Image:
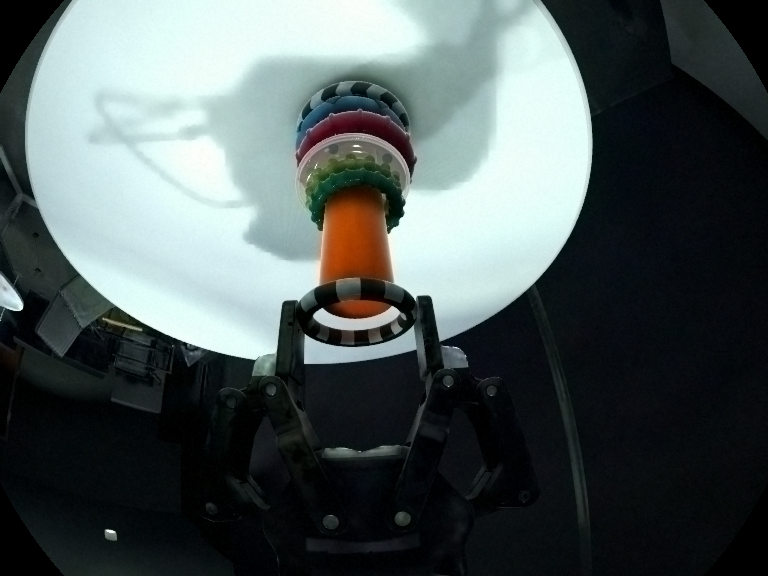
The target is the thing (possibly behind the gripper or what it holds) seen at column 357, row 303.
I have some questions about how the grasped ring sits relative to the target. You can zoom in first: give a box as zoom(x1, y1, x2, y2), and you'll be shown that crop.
zoom(270, 200, 430, 360)
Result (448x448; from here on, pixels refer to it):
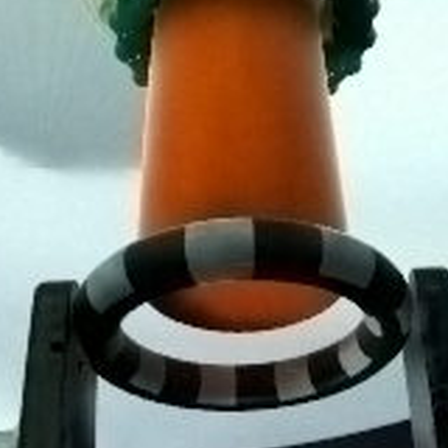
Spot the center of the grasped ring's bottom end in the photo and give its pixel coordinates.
(241, 305)
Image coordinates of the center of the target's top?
(244, 290)
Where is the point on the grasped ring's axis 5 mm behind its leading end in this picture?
(242, 330)
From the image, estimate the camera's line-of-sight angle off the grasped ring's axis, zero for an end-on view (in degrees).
60.8°
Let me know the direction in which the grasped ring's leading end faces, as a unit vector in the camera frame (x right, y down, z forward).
[-0.09, -0.84, 0.54]
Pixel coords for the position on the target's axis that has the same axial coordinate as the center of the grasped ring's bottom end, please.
(245, 312)
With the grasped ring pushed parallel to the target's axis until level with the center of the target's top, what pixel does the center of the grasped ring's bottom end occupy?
(240, 282)
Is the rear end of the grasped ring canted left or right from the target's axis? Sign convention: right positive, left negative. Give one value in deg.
+0.3
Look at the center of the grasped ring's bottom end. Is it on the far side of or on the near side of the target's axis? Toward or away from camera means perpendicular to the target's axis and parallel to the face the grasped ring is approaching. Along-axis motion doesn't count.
Near side
